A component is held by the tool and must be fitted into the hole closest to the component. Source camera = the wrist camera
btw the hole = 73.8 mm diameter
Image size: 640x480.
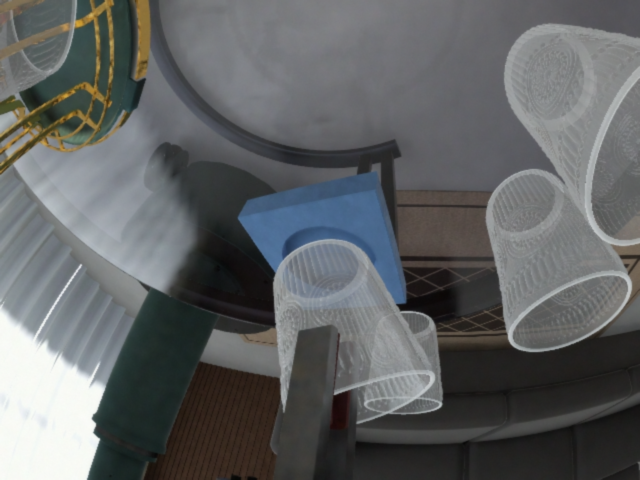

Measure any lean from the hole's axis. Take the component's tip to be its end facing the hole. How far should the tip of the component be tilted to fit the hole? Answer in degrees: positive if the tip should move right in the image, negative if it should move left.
+22°

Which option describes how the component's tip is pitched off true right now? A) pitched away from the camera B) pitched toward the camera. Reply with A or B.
A

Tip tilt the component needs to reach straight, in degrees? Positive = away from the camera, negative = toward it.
-8°

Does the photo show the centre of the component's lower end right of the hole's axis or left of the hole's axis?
Left

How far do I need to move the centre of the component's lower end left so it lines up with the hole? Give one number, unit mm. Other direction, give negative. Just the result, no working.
-3.3

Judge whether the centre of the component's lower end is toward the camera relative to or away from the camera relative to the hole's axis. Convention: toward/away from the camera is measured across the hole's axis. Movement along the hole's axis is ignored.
Toward

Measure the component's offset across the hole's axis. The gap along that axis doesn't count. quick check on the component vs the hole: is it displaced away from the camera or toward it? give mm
toward the camera, 10.9 mm

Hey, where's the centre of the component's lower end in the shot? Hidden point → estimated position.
(321, 273)

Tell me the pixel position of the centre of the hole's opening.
(328, 262)

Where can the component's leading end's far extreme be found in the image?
(317, 301)

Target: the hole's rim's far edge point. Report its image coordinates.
(322, 288)

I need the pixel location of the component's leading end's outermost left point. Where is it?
(275, 276)

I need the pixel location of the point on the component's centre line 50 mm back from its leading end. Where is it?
(340, 333)

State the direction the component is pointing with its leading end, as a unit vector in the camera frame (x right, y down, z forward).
[-0.22, -0.63, 0.74]

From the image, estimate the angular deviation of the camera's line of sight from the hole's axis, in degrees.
50°

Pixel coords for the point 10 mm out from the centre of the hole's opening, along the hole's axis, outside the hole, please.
(326, 272)

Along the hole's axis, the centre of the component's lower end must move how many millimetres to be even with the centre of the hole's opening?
20.5 mm

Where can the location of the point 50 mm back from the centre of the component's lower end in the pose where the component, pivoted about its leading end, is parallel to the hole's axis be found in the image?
(307, 337)

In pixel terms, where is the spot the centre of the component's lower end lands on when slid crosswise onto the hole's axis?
(324, 283)

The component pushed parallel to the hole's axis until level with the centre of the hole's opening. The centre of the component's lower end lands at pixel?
(326, 251)
